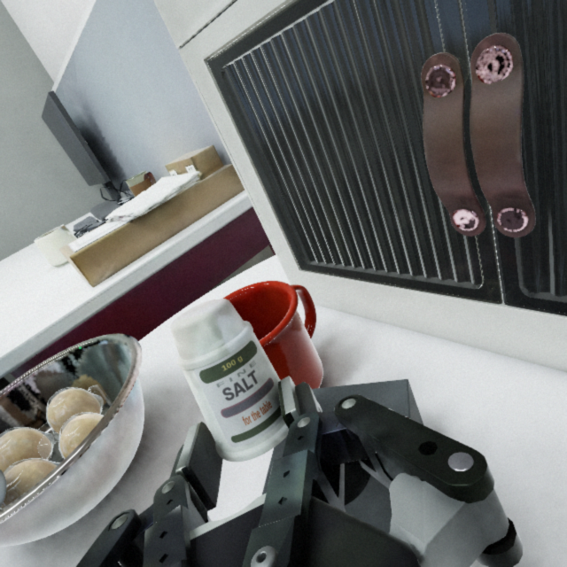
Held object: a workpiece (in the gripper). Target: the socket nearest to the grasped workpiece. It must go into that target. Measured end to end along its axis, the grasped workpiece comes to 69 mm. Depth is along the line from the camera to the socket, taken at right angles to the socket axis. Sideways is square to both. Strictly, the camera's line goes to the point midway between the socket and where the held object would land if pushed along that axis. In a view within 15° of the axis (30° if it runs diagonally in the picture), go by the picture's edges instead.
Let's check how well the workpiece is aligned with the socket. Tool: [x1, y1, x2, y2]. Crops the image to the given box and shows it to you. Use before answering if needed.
[110, 240, 430, 560]
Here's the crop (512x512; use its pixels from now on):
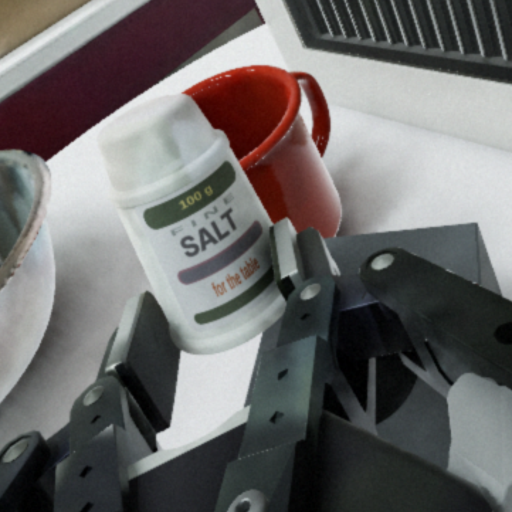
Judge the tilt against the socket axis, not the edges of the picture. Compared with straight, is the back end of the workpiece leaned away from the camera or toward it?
Away from the camera
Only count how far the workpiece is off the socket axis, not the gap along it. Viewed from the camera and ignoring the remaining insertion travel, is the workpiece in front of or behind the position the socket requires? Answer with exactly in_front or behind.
behind
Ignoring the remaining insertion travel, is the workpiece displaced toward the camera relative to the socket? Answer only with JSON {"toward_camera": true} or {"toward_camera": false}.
{"toward_camera": false}
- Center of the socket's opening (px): x=352, y=358
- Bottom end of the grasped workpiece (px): x=237, y=301
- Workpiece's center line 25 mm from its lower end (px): x=203, y=235
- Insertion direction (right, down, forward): [0.39, 0.79, 0.47]
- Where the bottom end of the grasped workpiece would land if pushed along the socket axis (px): x=283, y=367
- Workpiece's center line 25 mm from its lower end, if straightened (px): x=201, y=249
